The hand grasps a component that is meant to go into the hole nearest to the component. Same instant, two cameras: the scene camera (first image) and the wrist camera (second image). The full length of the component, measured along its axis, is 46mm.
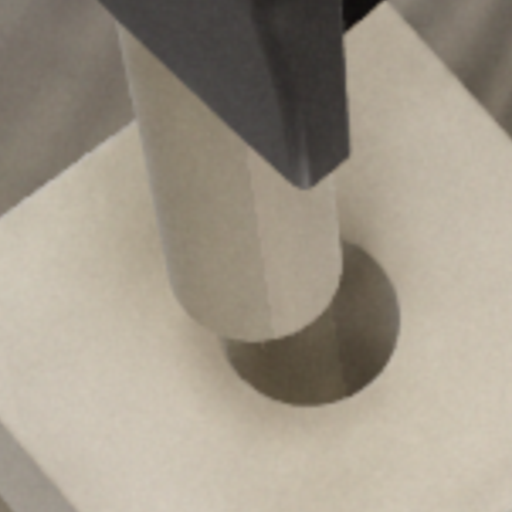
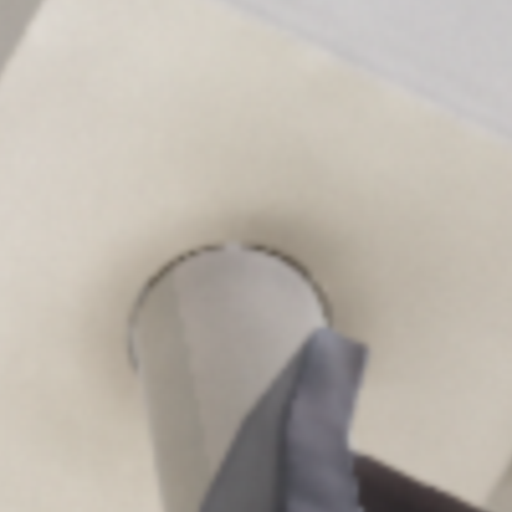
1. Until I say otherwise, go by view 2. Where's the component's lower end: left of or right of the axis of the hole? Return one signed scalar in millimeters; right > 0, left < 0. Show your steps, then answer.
Leading end at (228, 329), hole at (232, 336)
Gap along the axis ≈ 4.3 mm
Pushed straight in, it lands at (228, 287)
Its miss has a component of 3.8 px left
Scale that way ≈ 21.67 px/mm
Offset = 3.8 / 21.67 = 0.2 mm
Answer: -0.2

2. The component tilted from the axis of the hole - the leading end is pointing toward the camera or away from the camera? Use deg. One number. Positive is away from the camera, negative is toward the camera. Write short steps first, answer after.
If it were straight, the component would be seen about 27° from end-on
It's seen about 26° from end-on
Its tail end leans 27 - 26 = 1° toward the camera, so its leading end points away from the camera
Answer: 1

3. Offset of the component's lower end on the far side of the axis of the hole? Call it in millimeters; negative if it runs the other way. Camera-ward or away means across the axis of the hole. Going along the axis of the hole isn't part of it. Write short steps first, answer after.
View 2: leading end at (228, 329), hole at (232, 336)
View 1: leading end at (255, 269), hole at (310, 318)
Let g be the gap along the axis, d the offset away from view 2's camera, and s the offset to the right in view 2
s ≈ -0.2 mm
In view 2 it looks -0.3 mm out along the axis: 0.46 g + 0.89 d = -0.3
In view 1 it looks 2.8 mm out along the axis: 0.4 g - 0.49 d + 0.77 s = 2.8
Solving: g = 4.3 mm, d = -2.5 mm
Answer: -2.5
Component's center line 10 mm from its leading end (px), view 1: (239, 166)
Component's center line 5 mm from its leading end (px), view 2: (238, 378)
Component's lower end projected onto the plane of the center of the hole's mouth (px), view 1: (262, 303)

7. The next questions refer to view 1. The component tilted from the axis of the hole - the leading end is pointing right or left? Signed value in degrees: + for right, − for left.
-2

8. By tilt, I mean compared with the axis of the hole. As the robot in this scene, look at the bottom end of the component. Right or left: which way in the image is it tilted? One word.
left

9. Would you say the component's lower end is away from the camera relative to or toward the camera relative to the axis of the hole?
Away
